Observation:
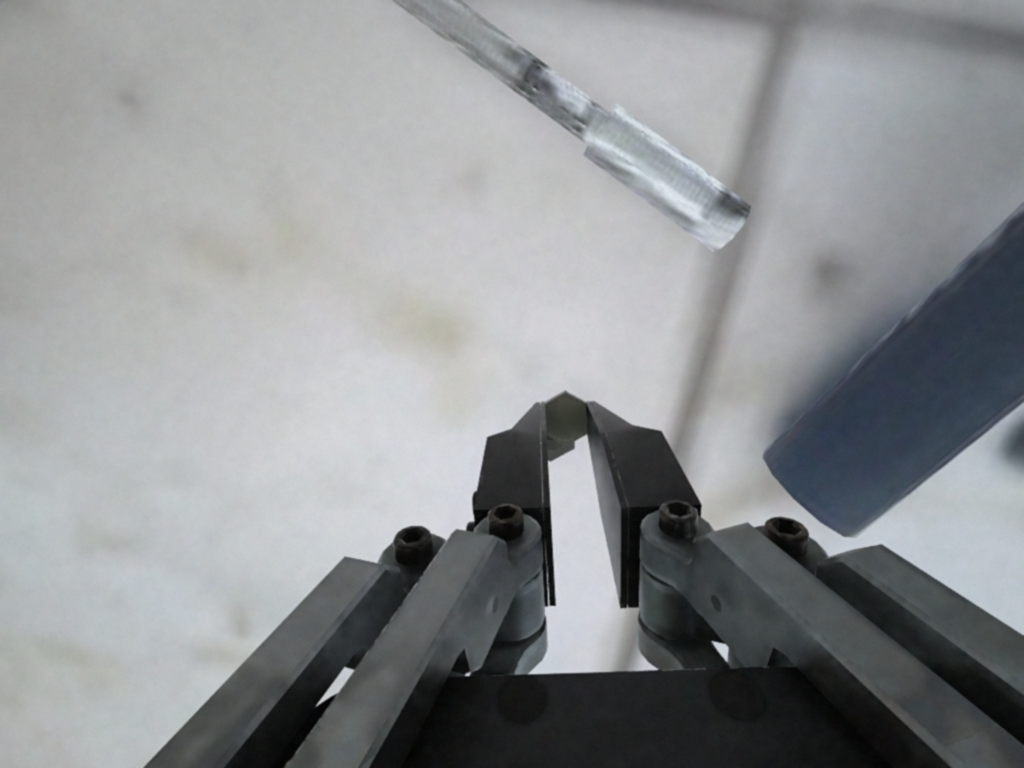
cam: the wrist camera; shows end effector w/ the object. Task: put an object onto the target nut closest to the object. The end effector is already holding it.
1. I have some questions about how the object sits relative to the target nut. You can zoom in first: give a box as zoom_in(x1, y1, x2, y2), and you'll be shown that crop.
zoom_in(470, 320, 670, 520)
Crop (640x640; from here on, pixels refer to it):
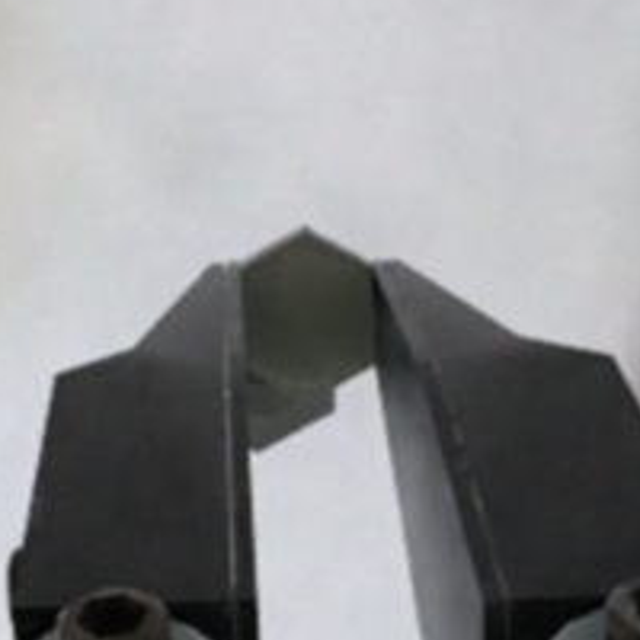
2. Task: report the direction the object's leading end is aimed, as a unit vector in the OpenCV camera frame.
[0.05, -0.15, 0.99]
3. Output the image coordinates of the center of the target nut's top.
[259, 374]
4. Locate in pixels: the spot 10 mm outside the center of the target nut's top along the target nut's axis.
[265, 418]
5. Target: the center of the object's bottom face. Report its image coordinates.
[304, 308]
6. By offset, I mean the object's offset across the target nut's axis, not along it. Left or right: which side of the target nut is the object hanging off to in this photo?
right
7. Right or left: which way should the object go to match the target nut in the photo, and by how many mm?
Left, 5.0 mm
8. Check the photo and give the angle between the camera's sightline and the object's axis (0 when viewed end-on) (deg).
13
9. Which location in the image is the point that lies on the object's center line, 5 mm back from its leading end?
[307, 320]
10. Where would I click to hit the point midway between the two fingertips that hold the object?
[303, 286]
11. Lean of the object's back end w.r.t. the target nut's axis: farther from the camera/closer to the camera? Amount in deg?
7 degrees closer
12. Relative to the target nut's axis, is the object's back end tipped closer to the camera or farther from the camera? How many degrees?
7 degrees closer
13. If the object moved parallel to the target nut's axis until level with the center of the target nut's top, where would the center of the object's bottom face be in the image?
[301, 297]
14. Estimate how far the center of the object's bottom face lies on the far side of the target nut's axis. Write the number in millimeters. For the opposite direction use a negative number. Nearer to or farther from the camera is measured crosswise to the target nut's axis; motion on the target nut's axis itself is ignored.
-6.6
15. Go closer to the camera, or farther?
Farther.
